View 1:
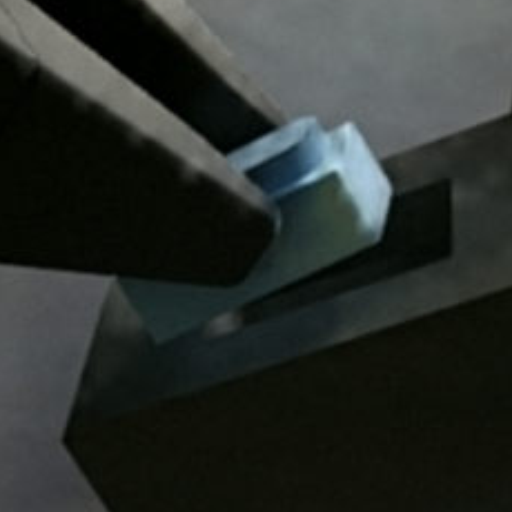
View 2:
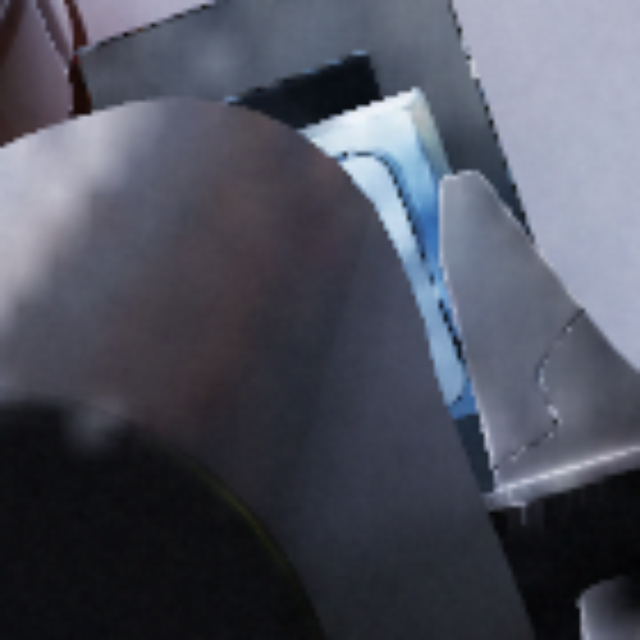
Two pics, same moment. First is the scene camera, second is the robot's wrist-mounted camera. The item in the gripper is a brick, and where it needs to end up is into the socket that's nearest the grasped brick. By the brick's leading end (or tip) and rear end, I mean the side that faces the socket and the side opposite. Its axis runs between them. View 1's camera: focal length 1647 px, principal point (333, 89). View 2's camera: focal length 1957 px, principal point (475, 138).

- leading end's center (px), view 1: (276, 265)
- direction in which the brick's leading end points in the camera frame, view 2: [0.11, -0.18, 0.98]
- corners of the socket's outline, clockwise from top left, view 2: (203, 107), (365, 49), (471, 350), (309, 408)
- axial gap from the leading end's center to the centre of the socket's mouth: 4.9 mm
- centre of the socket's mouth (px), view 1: (328, 257)
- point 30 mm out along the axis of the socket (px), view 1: (225, 64)
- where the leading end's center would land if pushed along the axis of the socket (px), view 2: (403, 251)
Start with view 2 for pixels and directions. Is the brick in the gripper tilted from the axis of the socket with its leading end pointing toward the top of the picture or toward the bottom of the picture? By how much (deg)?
up, 9 degrees
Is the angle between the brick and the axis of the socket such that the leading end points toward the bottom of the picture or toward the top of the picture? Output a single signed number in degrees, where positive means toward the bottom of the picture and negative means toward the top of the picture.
-9
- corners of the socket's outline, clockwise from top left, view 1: (217, 258), (451, 176), (452, 256), (200, 341)
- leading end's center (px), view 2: (401, 255)
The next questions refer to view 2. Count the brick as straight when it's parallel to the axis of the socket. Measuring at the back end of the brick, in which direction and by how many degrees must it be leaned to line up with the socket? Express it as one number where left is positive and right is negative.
-6°
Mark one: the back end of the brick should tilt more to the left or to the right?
right
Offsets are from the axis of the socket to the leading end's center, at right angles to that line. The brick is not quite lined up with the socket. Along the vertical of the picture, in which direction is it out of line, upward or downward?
Downward
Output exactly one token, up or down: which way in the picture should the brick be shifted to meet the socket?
up
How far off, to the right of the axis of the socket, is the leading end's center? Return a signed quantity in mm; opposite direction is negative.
7.0
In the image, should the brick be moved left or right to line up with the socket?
Left
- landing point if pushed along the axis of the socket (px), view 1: (292, 295)
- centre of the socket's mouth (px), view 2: (337, 229)
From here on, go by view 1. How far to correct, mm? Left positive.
-6.2 mm
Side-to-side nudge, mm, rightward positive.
6.2 mm
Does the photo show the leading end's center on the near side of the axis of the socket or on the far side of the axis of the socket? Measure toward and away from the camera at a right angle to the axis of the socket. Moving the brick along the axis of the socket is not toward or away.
near side
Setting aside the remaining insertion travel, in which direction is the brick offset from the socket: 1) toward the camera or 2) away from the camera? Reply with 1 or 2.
1
